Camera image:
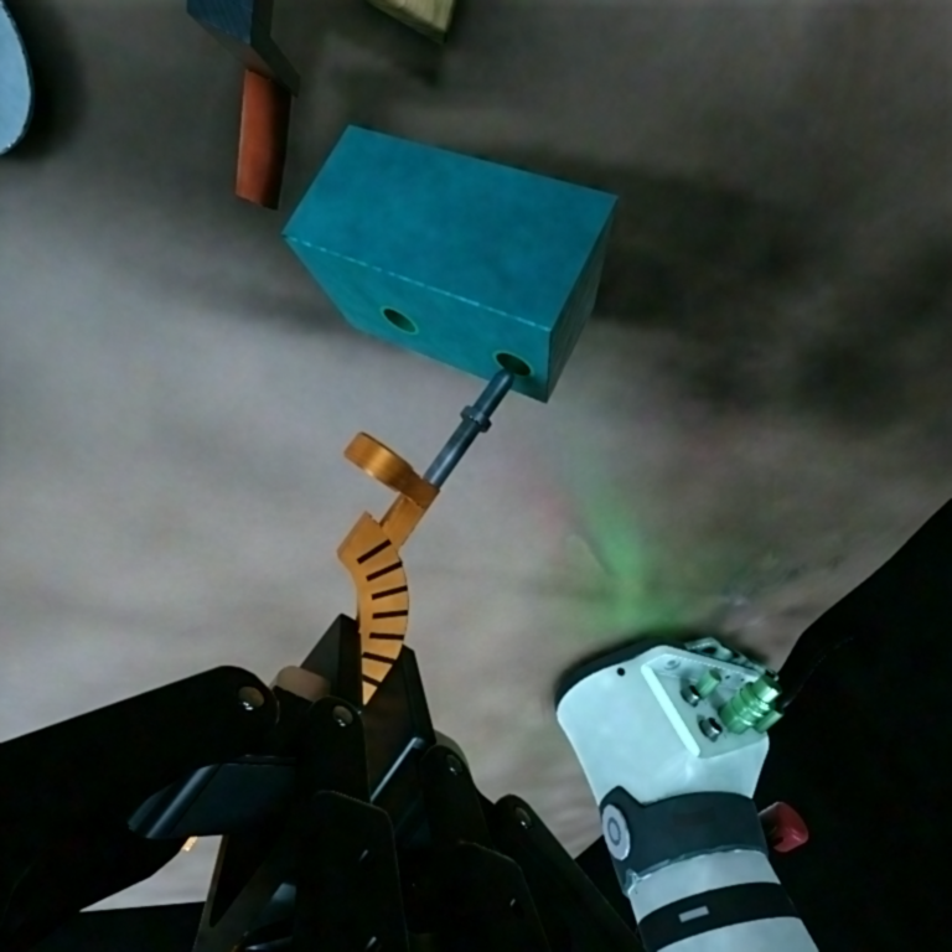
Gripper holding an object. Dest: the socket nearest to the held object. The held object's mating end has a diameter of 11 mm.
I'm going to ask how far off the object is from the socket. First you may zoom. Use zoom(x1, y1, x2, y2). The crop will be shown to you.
zoom(410, 320, 570, 480)
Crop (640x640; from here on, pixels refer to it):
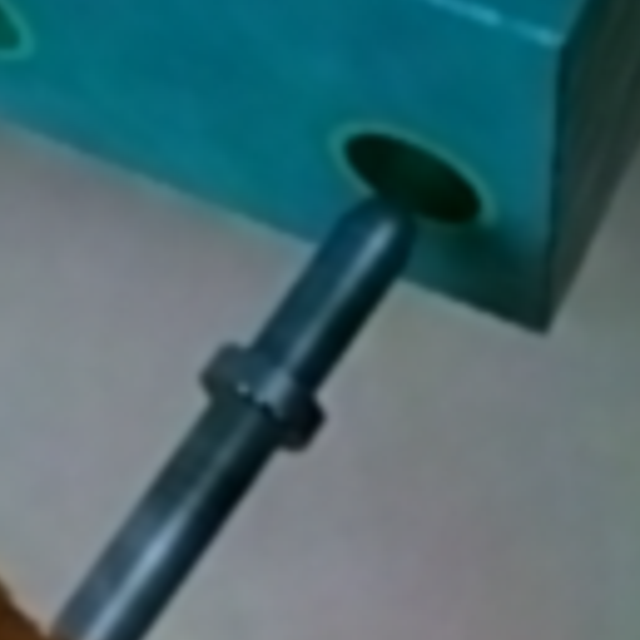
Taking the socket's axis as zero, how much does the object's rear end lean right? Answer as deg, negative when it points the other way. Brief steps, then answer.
Leading end at (394, 212)
30 mm back along its center line: (196, 491)
If it were straight, that would be at (239, 517)
The difference has a component of 49.9 px left
At about 11.94 px/mm, that's 49.9 / 11.94 = 4.2 mm
Its rear end leans asin(4.2 / 30) = 8° that way, so its leading end points right
Final answer: -8
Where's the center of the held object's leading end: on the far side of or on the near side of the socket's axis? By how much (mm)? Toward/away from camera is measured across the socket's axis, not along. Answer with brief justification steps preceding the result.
Leading end at (394, 212), socket at (412, 179)
Gap along the axis ≈ 3.4 mm
Pushed straight in, it lands at (411, 179)
Its miss has a component of 0.4 px to the far side
Scale that way ≈ 4.78 px/mm
Offset = 0.4 / 4.78 = 0.1 mm
Final answer: 0.1 mm to the far side
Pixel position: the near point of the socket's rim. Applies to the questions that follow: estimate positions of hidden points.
(426, 149)
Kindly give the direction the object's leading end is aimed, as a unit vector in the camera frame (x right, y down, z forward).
[0.56, -0.81, 0.14]
